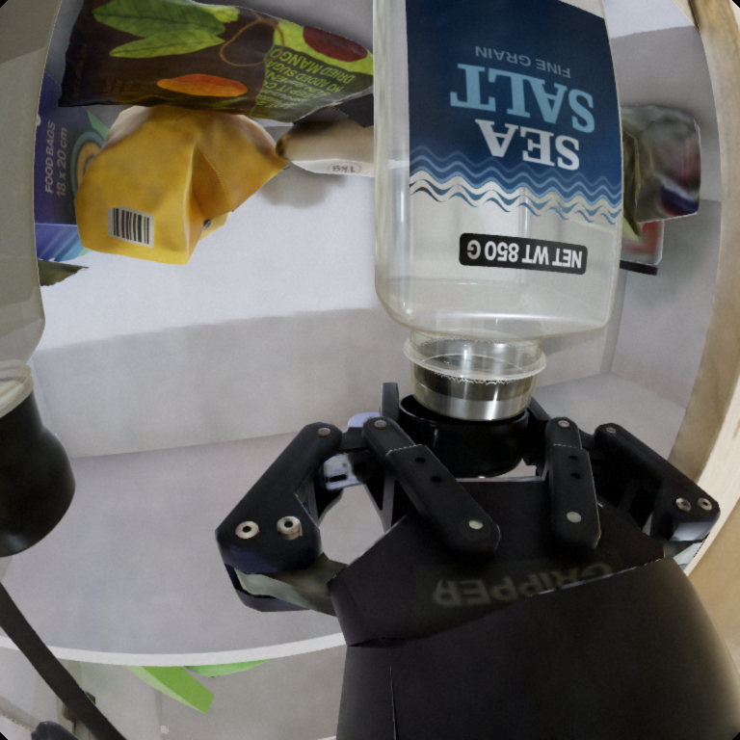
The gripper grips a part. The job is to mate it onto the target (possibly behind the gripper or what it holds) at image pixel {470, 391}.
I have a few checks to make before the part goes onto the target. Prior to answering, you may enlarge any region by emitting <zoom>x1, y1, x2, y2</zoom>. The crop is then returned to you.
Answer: <zoom>340, 270, 590, 520</zoom>
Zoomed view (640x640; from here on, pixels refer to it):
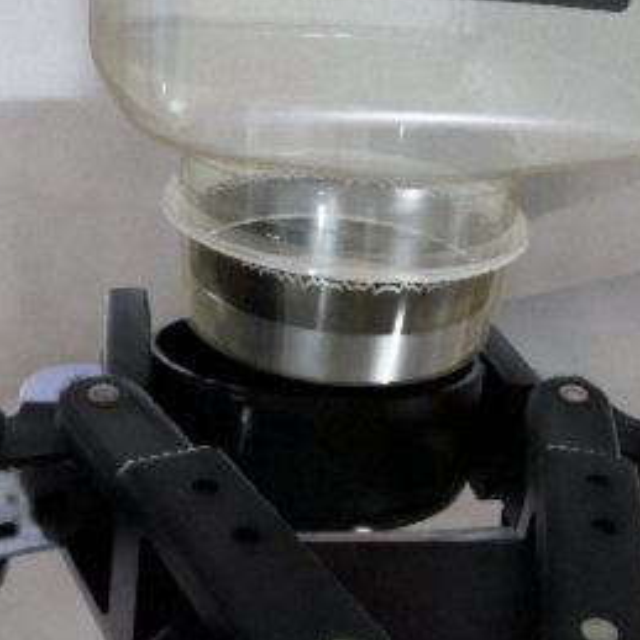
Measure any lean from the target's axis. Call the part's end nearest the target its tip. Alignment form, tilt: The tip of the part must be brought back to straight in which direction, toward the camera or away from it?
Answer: The tip must be brought back 10.9° toward the camera.
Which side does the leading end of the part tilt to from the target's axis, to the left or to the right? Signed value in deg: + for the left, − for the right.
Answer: +2.0
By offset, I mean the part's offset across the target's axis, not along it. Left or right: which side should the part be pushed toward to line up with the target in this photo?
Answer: right
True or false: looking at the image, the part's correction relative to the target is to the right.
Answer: True
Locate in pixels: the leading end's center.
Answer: (315, 345)
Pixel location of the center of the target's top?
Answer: (335, 309)
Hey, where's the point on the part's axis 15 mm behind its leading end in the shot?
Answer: (307, 432)
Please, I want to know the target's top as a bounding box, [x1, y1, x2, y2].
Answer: [181, 252, 485, 387]
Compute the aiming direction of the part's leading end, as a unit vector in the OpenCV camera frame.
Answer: [0.02, -0.98, -0.19]
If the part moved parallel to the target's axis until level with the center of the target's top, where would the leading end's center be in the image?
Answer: (319, 307)
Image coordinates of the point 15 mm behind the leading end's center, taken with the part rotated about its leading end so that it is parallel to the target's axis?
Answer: (305, 424)
